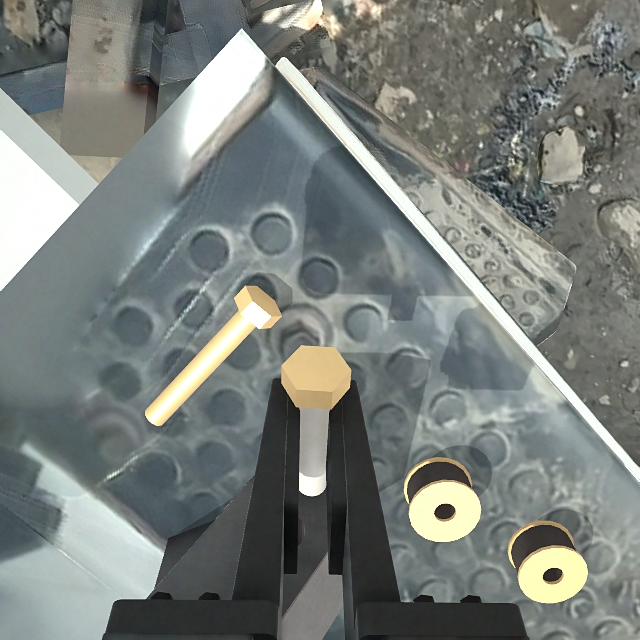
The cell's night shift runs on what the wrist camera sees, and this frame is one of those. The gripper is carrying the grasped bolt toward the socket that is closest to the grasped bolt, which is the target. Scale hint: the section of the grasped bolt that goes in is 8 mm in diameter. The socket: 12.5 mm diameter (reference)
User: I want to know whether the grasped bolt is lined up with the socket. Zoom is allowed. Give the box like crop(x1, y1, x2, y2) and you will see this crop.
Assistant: crop(190, 390, 430, 630)
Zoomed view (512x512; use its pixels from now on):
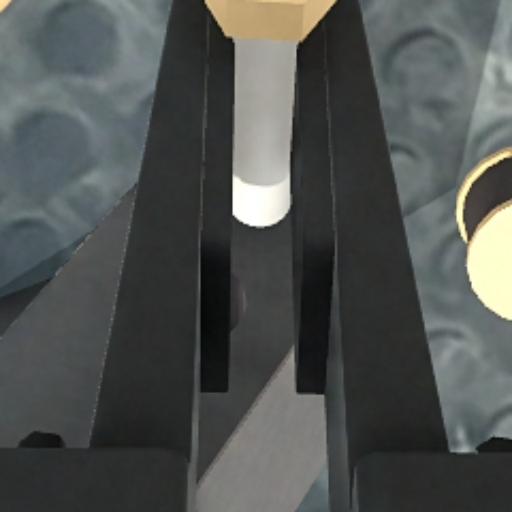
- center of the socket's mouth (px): [197, 301]
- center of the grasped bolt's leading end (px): [259, 201]
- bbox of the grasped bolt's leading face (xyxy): [227, 174, 290, 228]
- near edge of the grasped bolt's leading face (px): [259, 228]
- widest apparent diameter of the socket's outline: 97 px
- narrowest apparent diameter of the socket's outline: 82 px
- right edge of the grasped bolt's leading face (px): [290, 201]
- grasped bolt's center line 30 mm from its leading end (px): [265, 49]
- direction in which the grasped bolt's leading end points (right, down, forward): [-0.03, 0.73, 0.68]
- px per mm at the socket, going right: 7.7
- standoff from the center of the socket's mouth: 13.6 mm
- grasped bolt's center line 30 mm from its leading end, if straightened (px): [266, 33]
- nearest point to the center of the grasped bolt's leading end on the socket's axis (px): [197, 235]
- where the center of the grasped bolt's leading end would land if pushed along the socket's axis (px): [256, 266]
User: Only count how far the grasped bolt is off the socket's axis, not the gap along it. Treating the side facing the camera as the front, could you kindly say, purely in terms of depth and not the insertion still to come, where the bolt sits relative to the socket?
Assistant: Behind it
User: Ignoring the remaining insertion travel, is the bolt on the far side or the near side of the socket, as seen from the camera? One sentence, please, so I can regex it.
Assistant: It is on the far side.
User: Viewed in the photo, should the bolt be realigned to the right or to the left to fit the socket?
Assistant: Left
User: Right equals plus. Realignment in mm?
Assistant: -7.6 mm
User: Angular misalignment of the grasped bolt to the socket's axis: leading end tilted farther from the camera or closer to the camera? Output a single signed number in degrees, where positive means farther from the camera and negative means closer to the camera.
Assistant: +5
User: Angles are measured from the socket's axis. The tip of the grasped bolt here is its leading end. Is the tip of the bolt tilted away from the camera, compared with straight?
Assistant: Yes
